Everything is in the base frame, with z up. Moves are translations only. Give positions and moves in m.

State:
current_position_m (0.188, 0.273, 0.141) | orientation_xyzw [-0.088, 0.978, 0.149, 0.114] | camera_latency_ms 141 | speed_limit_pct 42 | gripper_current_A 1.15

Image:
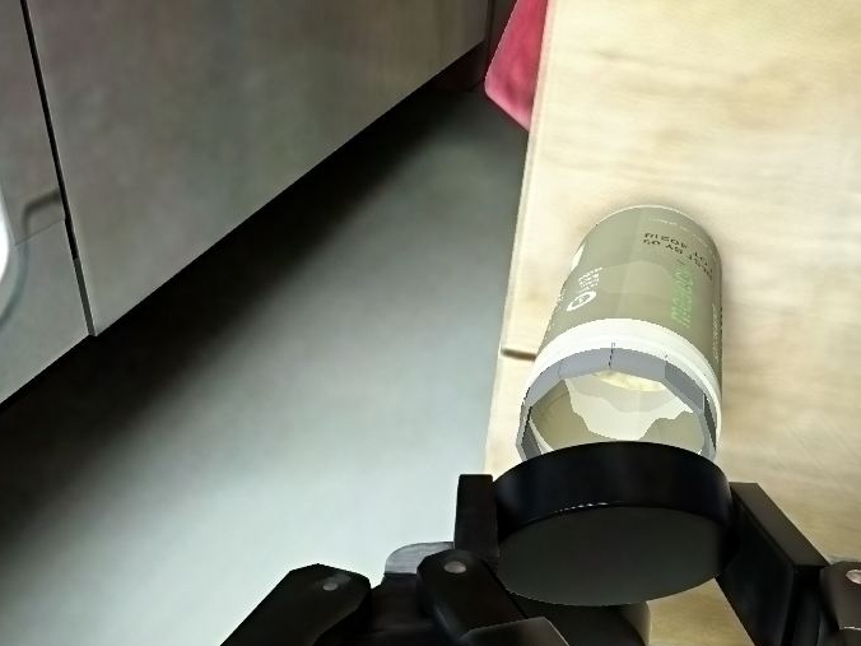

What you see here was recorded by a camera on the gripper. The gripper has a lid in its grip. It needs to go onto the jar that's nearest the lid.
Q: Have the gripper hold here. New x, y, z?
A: (0.188, 0.273, 0.141)
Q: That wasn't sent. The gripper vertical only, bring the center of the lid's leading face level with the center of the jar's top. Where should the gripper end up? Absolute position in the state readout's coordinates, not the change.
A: (0.188, 0.273, 0.122)
